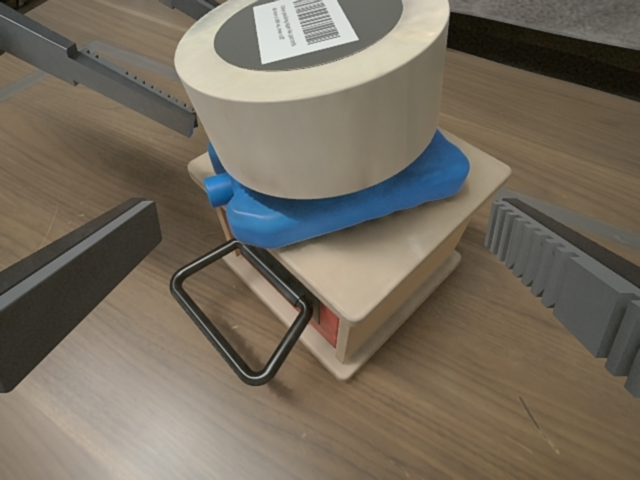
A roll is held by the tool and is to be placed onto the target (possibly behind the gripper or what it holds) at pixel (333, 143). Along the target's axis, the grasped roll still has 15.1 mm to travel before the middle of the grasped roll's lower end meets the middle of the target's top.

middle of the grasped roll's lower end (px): [323, 117]
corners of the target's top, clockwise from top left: [206, 126], [403, 82], [471, 160], [236, 226]
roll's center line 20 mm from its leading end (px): [316, 82]
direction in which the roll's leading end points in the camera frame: [0.16, 0.60, 0.78]
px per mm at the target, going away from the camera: 1.2
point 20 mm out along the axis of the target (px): [335, 112]
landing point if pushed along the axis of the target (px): [323, 140]

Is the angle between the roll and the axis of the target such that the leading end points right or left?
right

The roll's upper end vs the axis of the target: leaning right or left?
left

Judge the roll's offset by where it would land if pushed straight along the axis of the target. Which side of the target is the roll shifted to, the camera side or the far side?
The far side, 2 mm.

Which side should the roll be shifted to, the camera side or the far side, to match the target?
The camera side, 2 mm.

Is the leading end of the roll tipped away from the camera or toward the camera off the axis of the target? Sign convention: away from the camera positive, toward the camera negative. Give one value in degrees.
-3

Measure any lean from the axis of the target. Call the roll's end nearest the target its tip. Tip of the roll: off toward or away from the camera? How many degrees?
Toward, 3°
